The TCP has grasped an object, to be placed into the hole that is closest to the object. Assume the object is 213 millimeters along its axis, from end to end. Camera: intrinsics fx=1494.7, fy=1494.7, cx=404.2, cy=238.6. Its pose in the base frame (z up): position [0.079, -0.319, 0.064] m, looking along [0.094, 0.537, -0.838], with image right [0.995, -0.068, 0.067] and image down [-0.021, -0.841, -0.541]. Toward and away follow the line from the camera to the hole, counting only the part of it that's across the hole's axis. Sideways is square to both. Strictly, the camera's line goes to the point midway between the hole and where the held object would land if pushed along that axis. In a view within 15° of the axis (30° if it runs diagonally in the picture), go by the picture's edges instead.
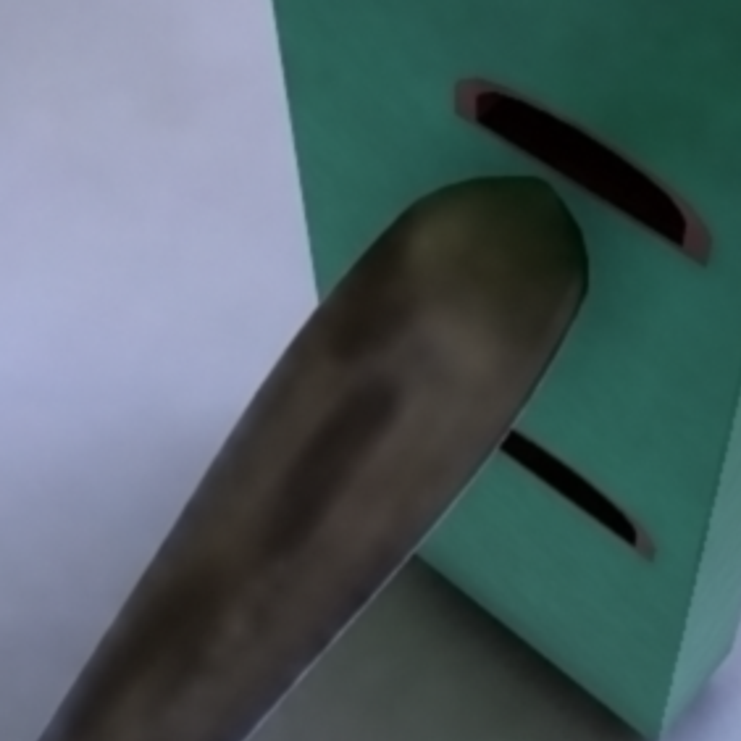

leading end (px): (540, 183)
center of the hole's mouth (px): (577, 156)
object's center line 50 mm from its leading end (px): (218, 635)
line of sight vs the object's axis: 62°
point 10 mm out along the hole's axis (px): (509, 218)
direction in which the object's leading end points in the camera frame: [0.55, -0.74, 0.40]
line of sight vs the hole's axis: 57°
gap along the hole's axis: 5.1 mm
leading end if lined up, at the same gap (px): (543, 187)
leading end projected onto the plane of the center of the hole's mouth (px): (574, 152)

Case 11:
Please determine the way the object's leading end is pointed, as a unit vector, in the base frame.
[0.60, 0.79, 0.10]

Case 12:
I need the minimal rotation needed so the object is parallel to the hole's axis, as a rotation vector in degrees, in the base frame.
[-4, 4, -9]

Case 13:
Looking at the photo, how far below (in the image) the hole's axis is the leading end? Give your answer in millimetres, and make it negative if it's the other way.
-0.5

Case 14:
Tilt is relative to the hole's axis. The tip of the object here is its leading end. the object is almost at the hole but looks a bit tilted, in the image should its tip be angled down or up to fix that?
its tip should be angled down.

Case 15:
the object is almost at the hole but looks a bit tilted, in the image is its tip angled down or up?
its tip is angled up.

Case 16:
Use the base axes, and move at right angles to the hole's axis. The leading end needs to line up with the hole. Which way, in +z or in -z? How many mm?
-z, 0.3 mm
